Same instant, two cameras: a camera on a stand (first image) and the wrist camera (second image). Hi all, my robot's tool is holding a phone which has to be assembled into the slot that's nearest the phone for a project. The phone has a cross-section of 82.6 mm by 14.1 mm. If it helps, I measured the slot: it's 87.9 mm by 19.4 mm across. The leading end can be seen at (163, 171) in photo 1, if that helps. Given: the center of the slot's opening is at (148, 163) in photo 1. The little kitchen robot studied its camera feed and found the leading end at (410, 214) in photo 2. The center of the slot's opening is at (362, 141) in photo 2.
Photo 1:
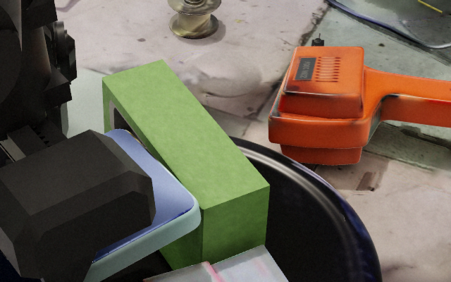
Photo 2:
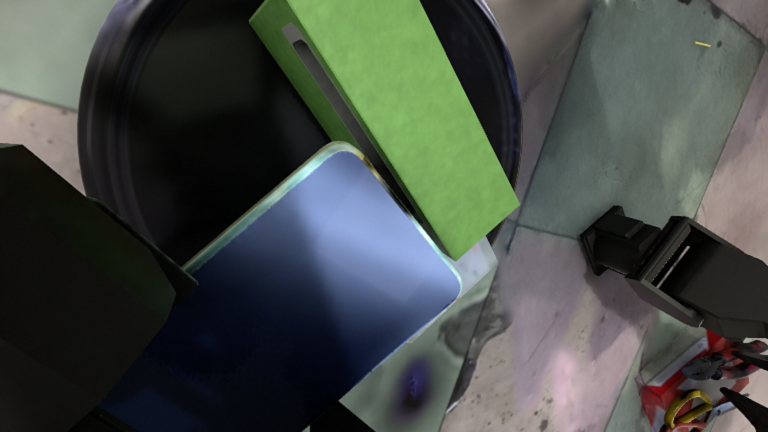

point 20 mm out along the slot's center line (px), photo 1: (115, 174)
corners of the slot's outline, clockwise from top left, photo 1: (113, 105), (185, 199), (185, 226), (114, 130)
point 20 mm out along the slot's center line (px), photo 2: (324, 171)
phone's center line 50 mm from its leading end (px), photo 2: (313, 297)
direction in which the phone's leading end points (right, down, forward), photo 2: [0.76, -0.65, 0.01]
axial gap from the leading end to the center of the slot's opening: 0.0051 m
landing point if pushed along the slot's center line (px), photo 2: (420, 206)
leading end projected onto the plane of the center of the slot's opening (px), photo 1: (172, 168)
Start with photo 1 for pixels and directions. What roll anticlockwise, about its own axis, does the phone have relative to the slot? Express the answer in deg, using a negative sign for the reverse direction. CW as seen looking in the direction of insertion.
4
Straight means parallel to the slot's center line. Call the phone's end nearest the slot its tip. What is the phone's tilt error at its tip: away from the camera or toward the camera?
The tip is off by 2° toward the camera.
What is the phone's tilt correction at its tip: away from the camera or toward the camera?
The tip needs 2° away from the camera.
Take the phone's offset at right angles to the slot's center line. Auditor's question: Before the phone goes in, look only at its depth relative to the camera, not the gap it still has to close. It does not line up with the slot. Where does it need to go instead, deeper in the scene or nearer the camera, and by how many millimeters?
Deeper in the scene, 34.4 mm
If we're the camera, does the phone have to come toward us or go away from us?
away from us
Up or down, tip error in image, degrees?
Up 8°
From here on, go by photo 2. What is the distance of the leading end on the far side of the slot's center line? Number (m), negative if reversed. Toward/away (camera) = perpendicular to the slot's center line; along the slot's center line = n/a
-0.0066
